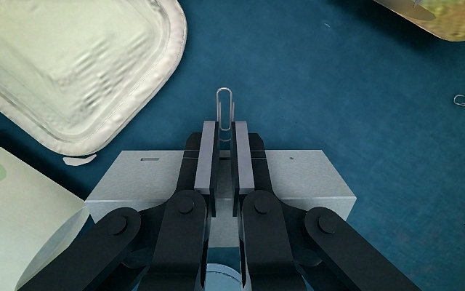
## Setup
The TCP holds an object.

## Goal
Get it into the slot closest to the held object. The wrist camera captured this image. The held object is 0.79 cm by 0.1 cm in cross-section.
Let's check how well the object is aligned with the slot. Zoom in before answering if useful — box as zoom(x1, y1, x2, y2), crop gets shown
zoom(170, 50, 290, 170)
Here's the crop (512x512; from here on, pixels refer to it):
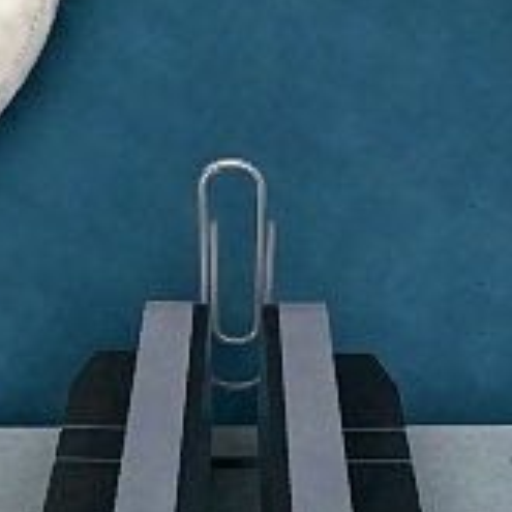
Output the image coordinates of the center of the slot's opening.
(221, 463)
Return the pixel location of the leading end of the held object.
(235, 389)
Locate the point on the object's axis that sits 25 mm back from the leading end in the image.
(237, 192)
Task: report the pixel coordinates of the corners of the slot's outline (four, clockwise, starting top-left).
(183, 457), (259, 457), (260, 468), (182, 469)
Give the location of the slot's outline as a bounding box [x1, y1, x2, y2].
[182, 457, 260, 469]
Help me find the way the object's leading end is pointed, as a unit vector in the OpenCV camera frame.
[-0.03, 0.77, 0.64]
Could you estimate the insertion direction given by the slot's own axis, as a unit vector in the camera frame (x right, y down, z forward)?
[-0.02, 0.84, 0.54]
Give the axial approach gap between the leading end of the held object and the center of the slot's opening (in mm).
9.5 mm
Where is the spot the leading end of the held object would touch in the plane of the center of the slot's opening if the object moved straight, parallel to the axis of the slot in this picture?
(235, 455)
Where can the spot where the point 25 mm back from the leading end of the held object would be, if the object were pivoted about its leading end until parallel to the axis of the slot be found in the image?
(236, 180)
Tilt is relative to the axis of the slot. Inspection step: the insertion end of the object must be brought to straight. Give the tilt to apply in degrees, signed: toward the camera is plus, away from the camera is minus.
7.4°
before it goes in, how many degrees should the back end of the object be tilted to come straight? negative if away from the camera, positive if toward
-7.4°
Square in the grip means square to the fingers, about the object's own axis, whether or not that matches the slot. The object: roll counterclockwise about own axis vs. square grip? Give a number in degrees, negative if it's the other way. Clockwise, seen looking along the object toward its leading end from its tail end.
+0.1
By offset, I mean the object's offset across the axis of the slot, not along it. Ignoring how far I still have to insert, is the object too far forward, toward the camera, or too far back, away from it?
It's too far back.
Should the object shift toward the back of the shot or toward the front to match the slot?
Toward the front
